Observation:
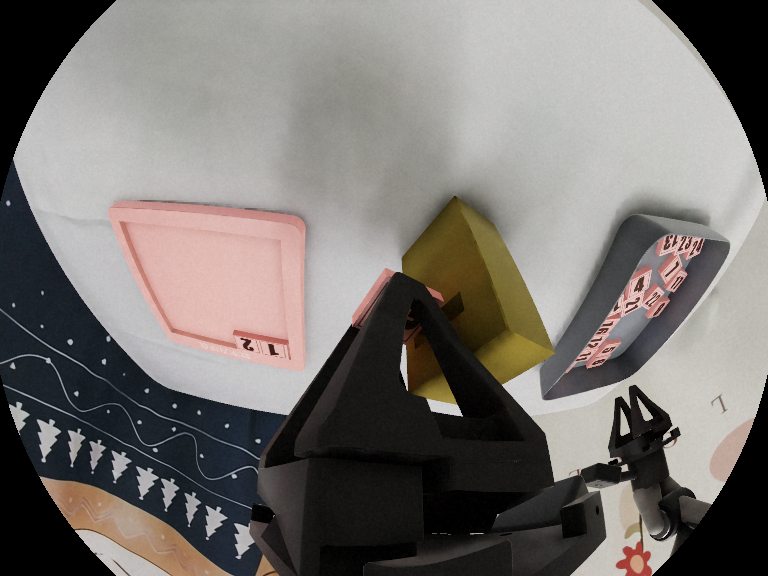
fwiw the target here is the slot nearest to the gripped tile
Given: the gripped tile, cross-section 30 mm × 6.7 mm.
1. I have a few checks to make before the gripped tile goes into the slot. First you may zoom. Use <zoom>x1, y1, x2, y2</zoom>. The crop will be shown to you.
<zoom>350, 260, 490, 400</zoom>
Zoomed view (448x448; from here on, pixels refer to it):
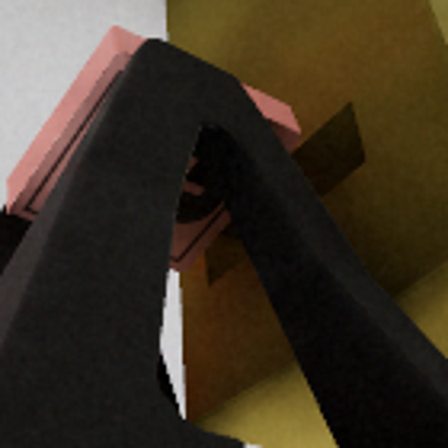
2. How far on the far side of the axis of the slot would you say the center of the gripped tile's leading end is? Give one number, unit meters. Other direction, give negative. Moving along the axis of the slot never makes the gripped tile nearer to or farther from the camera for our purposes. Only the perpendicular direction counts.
0.0058
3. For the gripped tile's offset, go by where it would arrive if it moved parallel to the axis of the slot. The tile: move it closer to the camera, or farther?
Closer
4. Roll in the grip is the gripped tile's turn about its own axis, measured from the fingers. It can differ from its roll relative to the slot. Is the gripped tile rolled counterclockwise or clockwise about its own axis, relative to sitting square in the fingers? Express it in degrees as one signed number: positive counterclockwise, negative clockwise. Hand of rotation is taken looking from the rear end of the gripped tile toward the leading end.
11
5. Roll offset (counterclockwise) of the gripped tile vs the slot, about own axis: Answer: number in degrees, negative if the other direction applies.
11
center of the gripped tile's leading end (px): (236, 193)
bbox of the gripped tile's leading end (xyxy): [175, 106, 305, 274]
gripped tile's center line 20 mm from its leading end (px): (120, 148)
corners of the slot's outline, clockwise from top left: (203, 228), (351, 99), (366, 161), (207, 287)
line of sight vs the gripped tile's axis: 57 deg
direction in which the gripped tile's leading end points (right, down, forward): [0.85, 0.36, 0.38]
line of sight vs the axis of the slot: 56 deg
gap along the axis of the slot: 0.0031 m
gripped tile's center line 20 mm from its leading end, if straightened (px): (120, 145)
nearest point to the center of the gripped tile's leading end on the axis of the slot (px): (260, 192)
